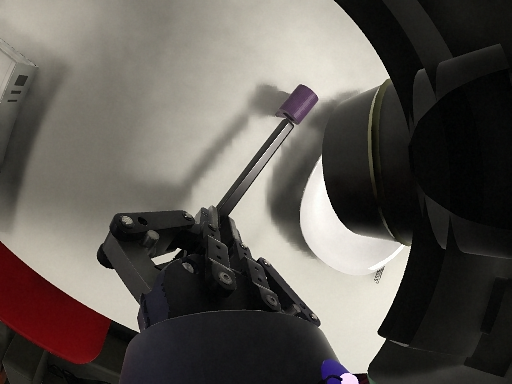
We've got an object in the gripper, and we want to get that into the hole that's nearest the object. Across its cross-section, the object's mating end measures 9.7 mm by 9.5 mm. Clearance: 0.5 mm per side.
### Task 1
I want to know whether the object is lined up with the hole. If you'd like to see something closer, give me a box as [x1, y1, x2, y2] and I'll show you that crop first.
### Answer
[250, 90, 350, 190]
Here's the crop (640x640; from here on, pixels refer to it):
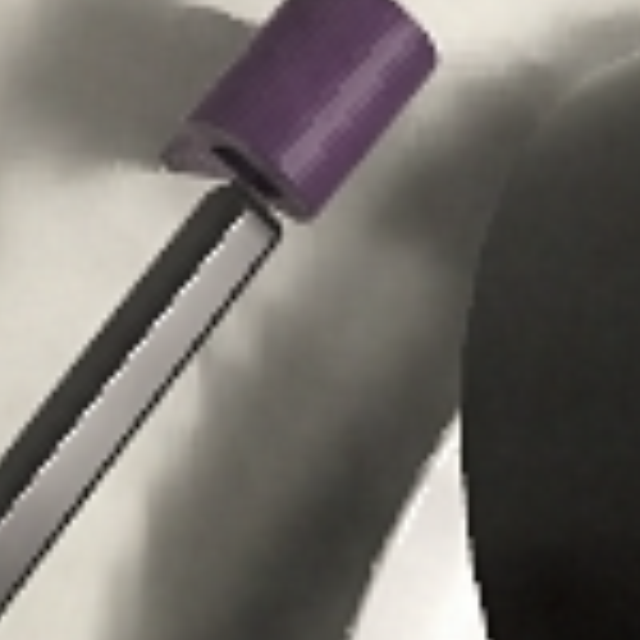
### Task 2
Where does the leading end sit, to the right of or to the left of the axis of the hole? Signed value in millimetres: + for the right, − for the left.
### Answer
3.3
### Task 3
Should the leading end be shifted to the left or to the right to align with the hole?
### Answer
left
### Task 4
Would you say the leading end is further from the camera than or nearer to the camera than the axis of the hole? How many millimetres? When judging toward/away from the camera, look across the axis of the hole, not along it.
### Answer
Hard to tell from this view: probably between 21.0 mm nearer and 5.0 mm nearer. I'd look again from closer, or from another side.
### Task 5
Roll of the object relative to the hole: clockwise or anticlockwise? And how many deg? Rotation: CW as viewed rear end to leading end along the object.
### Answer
Unclear from this view: somewhere between 37° clockwise and 4° anticlockwise. A closer look or another angle would help.
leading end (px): [256, 199]
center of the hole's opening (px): [247, 171]
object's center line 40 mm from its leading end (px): [69, 440]
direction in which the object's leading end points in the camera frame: [0.61, -0.79, -0.06]
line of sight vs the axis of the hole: 77°
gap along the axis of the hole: 4.1 mm
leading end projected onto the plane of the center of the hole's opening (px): [275, 176]
